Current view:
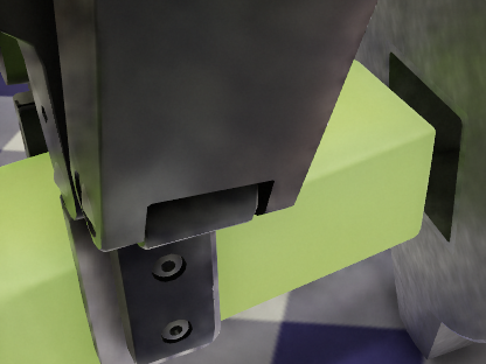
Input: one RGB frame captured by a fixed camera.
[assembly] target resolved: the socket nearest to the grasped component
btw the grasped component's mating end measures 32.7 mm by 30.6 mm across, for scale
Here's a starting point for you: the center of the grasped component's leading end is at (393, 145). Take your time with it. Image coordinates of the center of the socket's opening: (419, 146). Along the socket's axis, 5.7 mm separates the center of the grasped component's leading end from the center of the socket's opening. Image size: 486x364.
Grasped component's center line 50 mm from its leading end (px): (185, 222)
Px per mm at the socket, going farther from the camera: 1.7
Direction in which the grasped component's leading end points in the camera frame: [0.84, -0.38, 0.39]
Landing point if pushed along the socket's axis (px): (416, 139)

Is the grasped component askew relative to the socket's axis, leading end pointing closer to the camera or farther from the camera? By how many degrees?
Farther, 7°

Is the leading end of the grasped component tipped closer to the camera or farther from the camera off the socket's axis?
Farther

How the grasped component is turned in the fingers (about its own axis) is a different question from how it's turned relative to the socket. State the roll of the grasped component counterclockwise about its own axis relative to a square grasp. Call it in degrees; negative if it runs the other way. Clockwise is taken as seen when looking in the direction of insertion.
-5

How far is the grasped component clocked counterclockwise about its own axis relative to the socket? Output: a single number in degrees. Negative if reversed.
-6

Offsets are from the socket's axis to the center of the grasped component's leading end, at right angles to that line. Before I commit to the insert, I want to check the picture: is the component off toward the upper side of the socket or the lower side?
It's off toward the upper side in the picture.

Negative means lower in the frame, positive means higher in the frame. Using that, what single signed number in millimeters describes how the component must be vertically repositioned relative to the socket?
-1.7 mm

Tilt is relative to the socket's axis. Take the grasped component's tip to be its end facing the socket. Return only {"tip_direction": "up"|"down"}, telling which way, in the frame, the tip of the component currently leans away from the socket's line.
{"tip_direction": "up"}

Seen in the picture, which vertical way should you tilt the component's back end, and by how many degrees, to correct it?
Up, 6°

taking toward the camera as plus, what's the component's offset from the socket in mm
-1.3 mm
